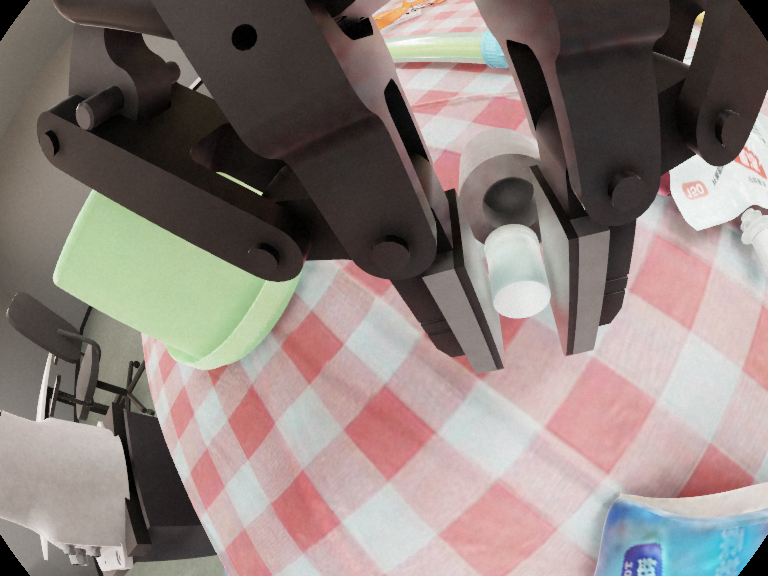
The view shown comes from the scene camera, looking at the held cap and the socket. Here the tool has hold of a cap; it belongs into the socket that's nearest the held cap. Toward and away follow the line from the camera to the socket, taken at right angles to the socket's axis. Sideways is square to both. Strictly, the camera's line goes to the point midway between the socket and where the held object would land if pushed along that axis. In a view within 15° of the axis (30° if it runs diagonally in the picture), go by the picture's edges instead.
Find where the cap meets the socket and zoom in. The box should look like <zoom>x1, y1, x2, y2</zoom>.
<zoom>420, 140, 610, 330</zoom>
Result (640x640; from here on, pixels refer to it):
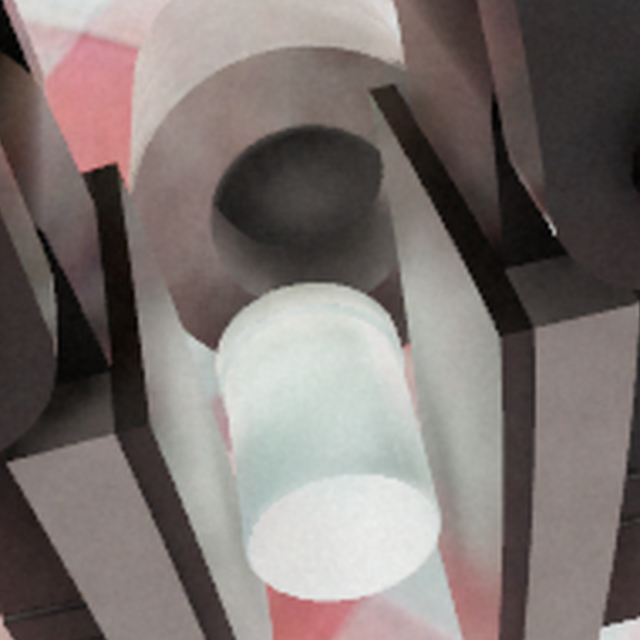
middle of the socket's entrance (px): [311, 221]
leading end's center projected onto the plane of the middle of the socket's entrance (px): [302, 330]
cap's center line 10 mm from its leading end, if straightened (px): [322, 432]
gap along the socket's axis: 4.0 mm
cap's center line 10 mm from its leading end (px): [327, 447]
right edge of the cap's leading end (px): [397, 336]
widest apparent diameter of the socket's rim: 200 px
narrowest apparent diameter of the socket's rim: 184 px
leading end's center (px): [308, 356]

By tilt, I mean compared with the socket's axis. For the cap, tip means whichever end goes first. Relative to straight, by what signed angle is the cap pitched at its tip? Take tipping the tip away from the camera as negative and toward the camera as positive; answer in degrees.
+9°

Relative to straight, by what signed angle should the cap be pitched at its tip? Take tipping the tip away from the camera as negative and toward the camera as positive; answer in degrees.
-9°
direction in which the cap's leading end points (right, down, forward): [0.14, -0.75, 0.65]

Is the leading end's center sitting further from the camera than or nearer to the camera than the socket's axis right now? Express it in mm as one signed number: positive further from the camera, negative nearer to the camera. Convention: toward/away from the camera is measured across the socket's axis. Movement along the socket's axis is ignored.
9.4

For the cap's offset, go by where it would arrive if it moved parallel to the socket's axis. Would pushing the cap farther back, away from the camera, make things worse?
Yes
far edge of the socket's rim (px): [331, 308]
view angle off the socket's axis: 26°
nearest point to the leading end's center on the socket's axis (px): [317, 244]
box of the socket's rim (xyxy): [210, 125, 410, 311]
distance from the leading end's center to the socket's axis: 9.8 mm
